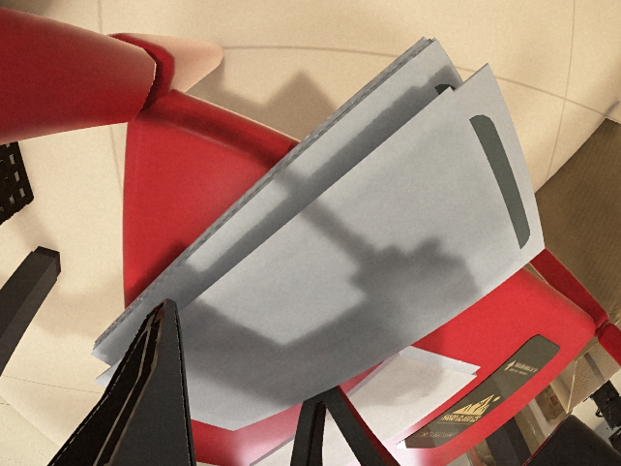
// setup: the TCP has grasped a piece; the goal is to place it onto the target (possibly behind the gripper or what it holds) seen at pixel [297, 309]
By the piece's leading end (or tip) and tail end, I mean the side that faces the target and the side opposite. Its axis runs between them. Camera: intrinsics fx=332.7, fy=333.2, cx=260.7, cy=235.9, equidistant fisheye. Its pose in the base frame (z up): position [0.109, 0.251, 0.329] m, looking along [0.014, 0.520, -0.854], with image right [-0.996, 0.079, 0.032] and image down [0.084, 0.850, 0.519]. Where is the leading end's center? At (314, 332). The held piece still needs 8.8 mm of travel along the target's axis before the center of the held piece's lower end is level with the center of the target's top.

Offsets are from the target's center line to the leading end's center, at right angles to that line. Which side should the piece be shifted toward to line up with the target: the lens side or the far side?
the lens side

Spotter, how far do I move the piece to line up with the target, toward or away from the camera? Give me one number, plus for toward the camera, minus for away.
+4 mm

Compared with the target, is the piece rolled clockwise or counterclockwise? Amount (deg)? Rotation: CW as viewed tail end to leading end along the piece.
0°

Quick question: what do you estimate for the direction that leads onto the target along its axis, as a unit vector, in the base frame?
[0.00, 0.00, -1.00]

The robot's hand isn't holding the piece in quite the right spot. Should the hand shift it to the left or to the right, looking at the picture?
It should shift it to the left.

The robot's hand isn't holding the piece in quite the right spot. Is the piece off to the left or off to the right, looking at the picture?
It's off to the right.

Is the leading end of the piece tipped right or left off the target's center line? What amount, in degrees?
left, 1°

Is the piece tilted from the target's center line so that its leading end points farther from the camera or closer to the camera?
closer

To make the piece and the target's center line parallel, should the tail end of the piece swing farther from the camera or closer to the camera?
closer

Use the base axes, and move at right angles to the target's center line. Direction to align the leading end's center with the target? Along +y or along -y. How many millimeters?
-y, 4 mm

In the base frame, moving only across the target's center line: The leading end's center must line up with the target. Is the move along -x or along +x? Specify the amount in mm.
+x, 5 mm

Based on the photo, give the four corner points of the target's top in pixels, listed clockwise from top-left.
(88, 354), (430, 42), (523, 232), (226, 424)

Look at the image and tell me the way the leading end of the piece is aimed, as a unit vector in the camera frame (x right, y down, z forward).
[-0.07, -0.61, 0.79]

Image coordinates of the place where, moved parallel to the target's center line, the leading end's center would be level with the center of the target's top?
(311, 315)
